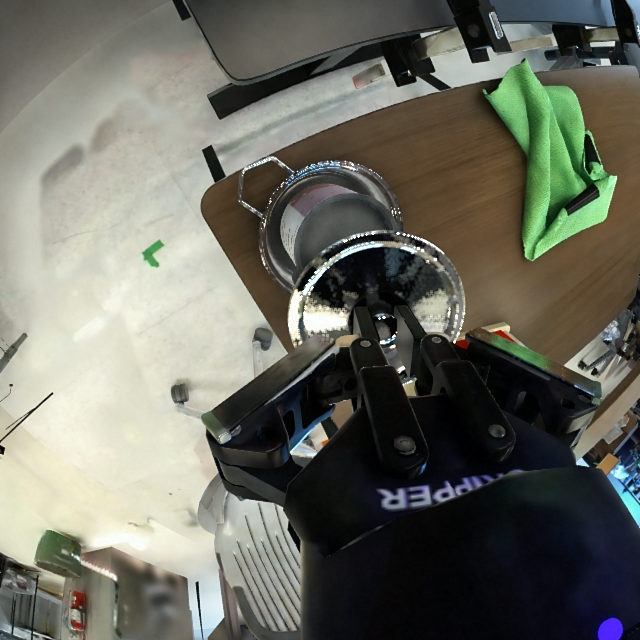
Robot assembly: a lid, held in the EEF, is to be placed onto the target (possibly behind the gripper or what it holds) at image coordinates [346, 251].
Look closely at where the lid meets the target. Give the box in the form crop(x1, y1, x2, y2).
crop(210, 140, 490, 420)
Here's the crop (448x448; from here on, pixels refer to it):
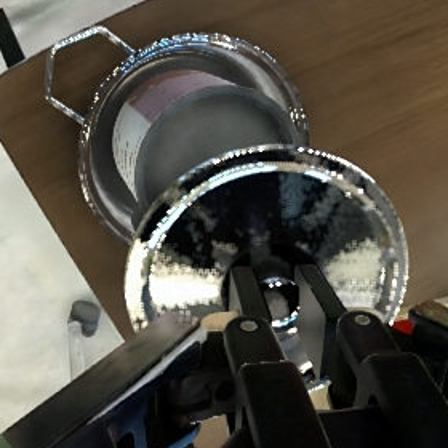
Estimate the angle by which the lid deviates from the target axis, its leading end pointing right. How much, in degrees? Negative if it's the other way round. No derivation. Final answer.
14
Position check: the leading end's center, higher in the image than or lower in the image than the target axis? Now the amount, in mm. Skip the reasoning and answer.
28.7 mm lower
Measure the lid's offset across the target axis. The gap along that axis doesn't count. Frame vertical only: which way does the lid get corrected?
Toward the top
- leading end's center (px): [270, 285]
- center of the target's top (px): [217, 178]
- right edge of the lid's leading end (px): [385, 284]
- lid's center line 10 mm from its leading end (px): [275, 300]
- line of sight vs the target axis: 26°
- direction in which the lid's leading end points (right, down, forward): [-0.01, -0.48, 0.88]
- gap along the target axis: 31.1 mm
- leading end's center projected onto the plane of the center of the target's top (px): [238, 247]
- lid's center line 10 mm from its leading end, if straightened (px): [282, 300]
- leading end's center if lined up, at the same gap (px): [250, 208]
